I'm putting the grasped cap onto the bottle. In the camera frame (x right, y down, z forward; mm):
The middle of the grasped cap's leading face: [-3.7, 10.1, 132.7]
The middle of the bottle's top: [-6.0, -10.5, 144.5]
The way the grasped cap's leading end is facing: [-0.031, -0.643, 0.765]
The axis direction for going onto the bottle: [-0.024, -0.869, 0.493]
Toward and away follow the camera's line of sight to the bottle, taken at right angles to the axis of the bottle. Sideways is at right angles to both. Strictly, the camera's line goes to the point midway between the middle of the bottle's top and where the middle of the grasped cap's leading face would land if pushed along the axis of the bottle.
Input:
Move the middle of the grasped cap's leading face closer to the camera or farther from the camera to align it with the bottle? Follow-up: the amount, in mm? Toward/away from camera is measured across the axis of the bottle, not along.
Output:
0 mm
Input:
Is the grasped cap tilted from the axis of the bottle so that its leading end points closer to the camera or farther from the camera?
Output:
Farther
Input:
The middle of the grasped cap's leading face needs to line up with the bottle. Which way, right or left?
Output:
Left
